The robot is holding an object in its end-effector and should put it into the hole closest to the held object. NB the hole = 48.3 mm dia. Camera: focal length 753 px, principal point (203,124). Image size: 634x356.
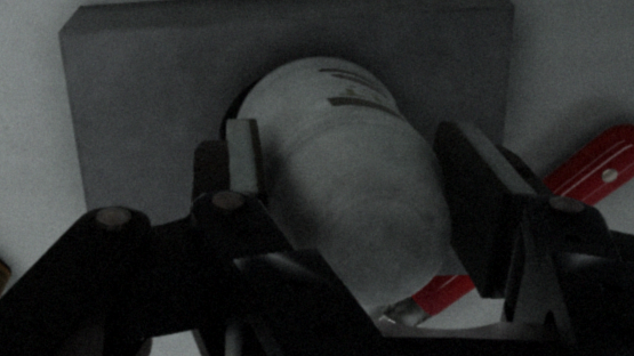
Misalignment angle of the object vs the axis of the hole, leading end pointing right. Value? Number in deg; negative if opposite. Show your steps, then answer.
Leading end at (316,139)
50 mm back along its center line: (355,204)
If it were straight, that would be at (334,238)
The difference has a component of 25.3 px right
At about 4.85 px/mm, that's 25.3 / 4.85 = 5.2 mm
Its back end leans asin(5.2 / 50) = 6° that way, so its leading end points left
Answer: -6

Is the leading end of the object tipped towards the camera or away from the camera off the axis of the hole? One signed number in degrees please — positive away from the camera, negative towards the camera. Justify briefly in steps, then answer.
If it were straight, the object would be seen about 25° from end-on
It's seen about 18° from end-on
Its back end leans 25 - 18 = 7° towards the camera, so its leading end points away from the camera
Answer: +7

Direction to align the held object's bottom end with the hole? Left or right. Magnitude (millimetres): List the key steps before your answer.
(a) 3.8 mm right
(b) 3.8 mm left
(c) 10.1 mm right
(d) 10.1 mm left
Leading end at (316,139), hole at (304,147)
Gap along the axis ≈ 4.4 mm
Pushed straight in, it lands at (315,132)
Its miss has a component of 13.7 px right
Scale that way ≈ 3.63 px/mm
Offset = 13.7 / 3.63 = 3.8 mm
Answer: b

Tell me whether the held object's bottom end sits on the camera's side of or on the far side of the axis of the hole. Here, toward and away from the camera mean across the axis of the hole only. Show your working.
Leading end at (316,139), hole at (304,147)
Gap along the axis ≈ 4.4 mm
Pushed straight in, it lands at (315,132)
Its miss has a component of 13.2 px towards the camera
Scale that way ≈ 3.25 px/mm
Offset = 13.2 / 3.25 = 4.1 mm
Answer: Camera's side
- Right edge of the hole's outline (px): (391,134)
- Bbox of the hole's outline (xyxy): [218, 66, 392, 221]
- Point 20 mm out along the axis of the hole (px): (308,181)
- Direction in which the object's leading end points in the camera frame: [-0.01, -0.25, 0.97]
